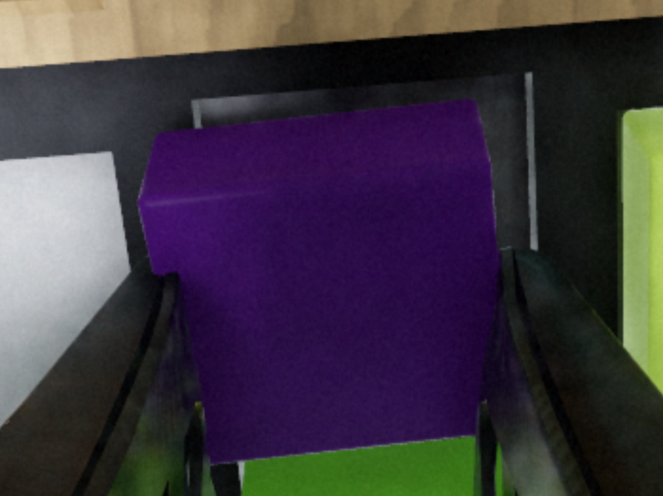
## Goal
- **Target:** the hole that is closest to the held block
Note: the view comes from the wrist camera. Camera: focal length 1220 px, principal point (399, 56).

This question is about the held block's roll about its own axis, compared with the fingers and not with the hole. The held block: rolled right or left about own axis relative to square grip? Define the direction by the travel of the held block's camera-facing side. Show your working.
Across its leading end, its midline runs from (181, 263) to (486, 229)
Square in the fingers, that would run from (179, 249) to (486, 243)
So it's rolled about 6° left
Answer: Left
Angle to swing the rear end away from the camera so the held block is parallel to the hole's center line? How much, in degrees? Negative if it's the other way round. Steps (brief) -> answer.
If it were straight, the held block would be seen about 28° from end-on
It's seen about 34° from end-on
Its rear end leans 34 - 28 = 6° away from the camera, so its leading end points toward the camera
Answer: -6
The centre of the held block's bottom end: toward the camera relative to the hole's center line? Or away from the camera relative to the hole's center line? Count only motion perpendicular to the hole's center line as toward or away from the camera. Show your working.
Leading end at (334, 246), hole at (374, 238)
Gap along the axis ≈ 2.2 mm
Pushed straight in, it lands at (333, 235)
Its miss has a component of 6.0 px toward the camera
Scale that way ≈ 9.92 px/mm
Offset = 6.0 / 9.92 = 0.6 mm
Answer: Toward
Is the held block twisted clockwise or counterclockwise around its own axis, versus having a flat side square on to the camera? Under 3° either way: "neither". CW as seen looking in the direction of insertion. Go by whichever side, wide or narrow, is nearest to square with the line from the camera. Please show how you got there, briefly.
Across its leading end, its midline runs from (181, 263) to (486, 229)
Square to the camera, that would run from (179, 248) to (486, 244)
So it's rolled about 7° counterclockwise
Answer: Counterclockwise
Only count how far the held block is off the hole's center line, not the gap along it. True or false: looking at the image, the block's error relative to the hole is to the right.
False
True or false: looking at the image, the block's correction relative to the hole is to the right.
True
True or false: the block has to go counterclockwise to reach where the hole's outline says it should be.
False.
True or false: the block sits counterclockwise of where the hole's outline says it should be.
True.
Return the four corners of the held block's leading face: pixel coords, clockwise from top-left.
(153, 129), (476, 94), (496, 351), (206, 383)
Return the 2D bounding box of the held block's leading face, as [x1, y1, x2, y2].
[153, 94, 496, 383]
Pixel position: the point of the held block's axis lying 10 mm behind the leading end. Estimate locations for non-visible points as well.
(334, 316)
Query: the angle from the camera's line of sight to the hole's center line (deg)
27°
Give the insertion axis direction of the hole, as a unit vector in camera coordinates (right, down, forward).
[-0.06, -0.32, 0.94]
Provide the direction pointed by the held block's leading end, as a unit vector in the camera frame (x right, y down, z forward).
[-0.05, -0.43, 0.90]
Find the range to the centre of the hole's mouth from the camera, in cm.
11.2 cm
